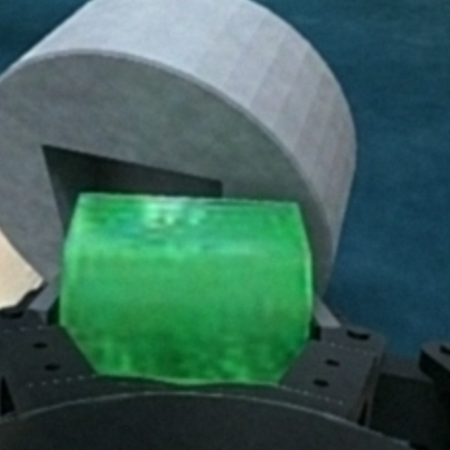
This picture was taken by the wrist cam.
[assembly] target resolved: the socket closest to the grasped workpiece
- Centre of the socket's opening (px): [135, 230]
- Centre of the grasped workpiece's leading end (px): [183, 274]
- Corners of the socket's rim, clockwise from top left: [40, 143], [223, 181], [220, 307], [72, 266]
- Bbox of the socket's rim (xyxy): [40, 143, 223, 307]
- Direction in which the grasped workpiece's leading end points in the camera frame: [0.03, -0.59, 0.81]
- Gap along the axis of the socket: 16 mm
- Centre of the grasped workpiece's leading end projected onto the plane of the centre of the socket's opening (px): [200, 241]
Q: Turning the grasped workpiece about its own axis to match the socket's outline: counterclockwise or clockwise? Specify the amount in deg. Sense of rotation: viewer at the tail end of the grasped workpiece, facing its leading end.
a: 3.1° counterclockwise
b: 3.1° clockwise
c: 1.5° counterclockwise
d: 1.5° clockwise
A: a
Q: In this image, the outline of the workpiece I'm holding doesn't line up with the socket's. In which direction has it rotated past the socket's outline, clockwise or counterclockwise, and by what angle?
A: Clockwise, 3.1°.
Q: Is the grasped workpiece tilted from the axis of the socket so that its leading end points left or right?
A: Left
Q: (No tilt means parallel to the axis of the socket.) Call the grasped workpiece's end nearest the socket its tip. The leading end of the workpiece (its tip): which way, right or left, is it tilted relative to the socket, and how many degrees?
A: Left, 15.2°
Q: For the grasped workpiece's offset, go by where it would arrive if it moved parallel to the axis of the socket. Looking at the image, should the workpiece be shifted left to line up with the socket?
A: Yes
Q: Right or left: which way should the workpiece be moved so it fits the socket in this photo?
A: left
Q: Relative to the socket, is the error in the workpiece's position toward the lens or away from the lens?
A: Toward the lens
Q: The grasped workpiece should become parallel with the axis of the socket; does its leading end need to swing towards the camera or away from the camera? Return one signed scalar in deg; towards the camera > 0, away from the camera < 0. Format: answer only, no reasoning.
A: 14.0
